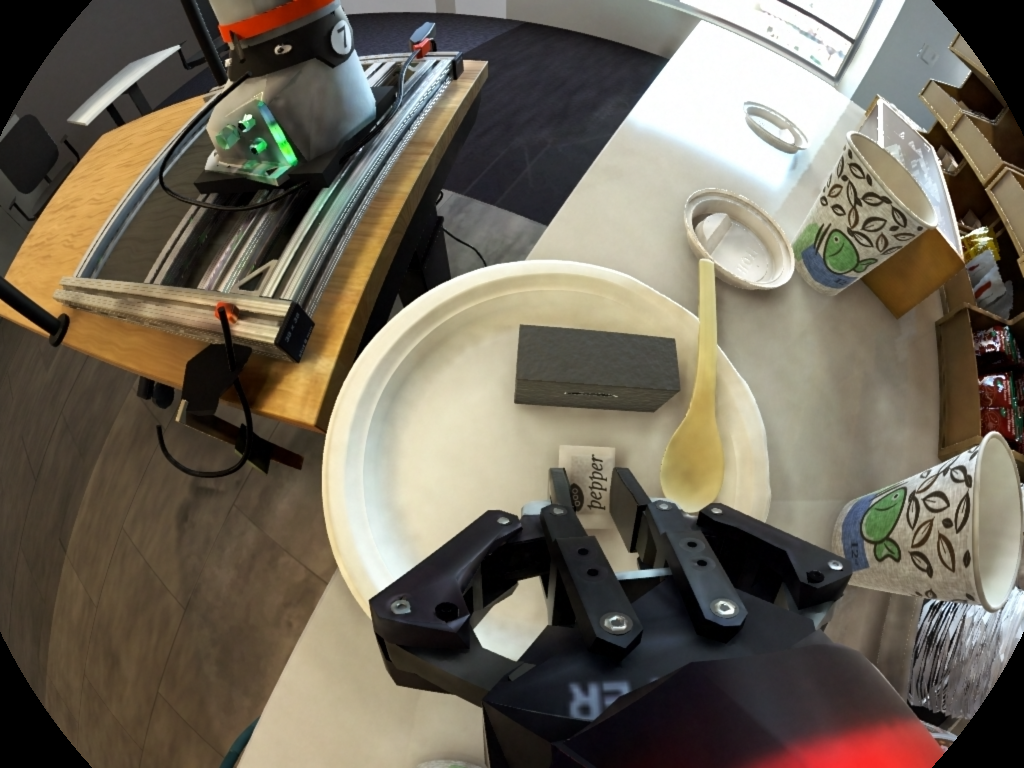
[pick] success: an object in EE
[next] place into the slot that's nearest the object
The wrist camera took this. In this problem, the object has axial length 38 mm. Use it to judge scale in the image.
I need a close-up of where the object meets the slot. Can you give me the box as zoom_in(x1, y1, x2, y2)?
zoom_in(510, 350, 690, 530)
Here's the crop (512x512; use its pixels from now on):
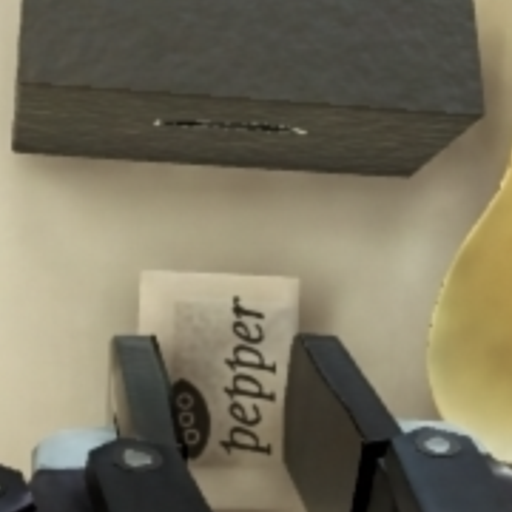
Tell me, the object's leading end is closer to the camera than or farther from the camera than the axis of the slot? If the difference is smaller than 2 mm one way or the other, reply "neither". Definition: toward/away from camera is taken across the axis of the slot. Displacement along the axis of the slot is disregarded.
Farther
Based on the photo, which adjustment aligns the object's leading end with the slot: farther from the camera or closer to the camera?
Closer
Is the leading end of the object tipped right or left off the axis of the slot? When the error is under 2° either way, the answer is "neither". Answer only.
neither
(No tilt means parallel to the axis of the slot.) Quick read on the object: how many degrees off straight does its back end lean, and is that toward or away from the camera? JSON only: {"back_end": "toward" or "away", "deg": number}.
{"back_end": "away", "deg": 3}
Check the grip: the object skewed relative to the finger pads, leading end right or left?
Right
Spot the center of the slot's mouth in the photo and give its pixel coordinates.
x=220, y=124
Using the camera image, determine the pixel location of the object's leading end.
x=221, y=274
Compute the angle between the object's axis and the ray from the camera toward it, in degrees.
81°
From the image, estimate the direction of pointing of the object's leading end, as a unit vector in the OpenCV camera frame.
[0.07, -0.95, 0.30]
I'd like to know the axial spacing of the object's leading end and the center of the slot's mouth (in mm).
23.6 mm
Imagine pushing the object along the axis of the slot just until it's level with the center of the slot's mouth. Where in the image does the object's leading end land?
x=222, y=137
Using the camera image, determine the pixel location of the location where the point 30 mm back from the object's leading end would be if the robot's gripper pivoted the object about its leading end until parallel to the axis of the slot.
x=216, y=458
